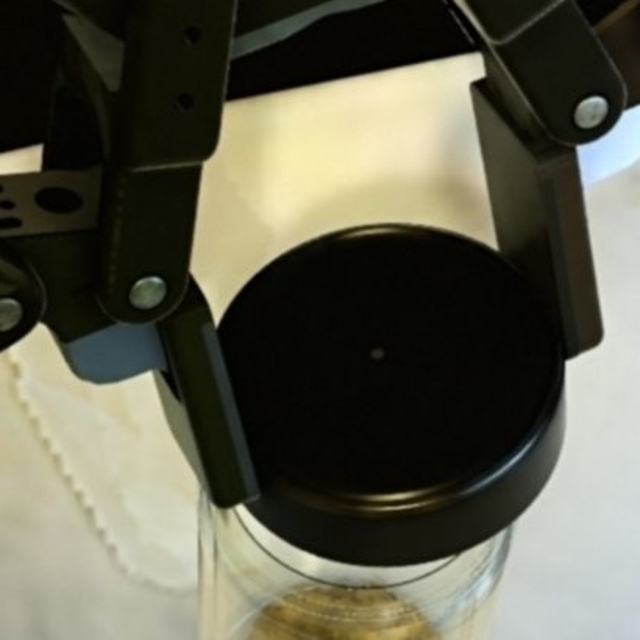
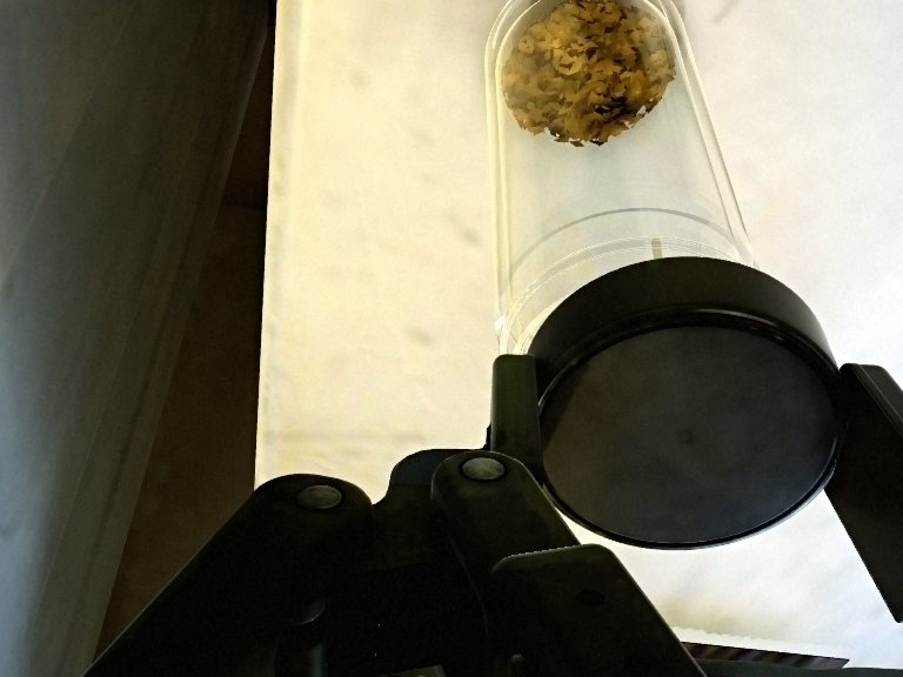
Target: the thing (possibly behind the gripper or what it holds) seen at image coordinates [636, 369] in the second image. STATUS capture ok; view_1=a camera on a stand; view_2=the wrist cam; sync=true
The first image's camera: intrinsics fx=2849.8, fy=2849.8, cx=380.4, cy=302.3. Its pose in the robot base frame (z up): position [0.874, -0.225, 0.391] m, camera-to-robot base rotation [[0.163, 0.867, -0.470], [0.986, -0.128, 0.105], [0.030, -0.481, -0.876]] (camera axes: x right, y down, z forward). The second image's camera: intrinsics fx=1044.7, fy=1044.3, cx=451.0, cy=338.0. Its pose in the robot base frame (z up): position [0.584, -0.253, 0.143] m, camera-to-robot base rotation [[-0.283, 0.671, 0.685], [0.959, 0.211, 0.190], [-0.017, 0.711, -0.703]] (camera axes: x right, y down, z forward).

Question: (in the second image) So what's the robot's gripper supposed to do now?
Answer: Tilt the held cap's back end 9° further from the camera, pivoting on its leading end. Shift the held cap 6 mm to the left. Then guide it straight on.
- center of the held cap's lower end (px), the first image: (390, 418)
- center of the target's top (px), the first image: (361, 456)
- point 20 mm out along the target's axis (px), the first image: (364, 393)
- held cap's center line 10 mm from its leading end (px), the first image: (386, 379)
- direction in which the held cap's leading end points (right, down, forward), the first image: [0.07, 0.59, 0.81]
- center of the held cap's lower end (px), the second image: (673, 384)
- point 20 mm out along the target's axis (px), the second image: (650, 463)
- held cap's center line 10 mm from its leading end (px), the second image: (681, 424)
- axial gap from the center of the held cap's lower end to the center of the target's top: 5 mm
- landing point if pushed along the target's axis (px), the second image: (669, 363)
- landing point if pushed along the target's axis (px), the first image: (389, 433)
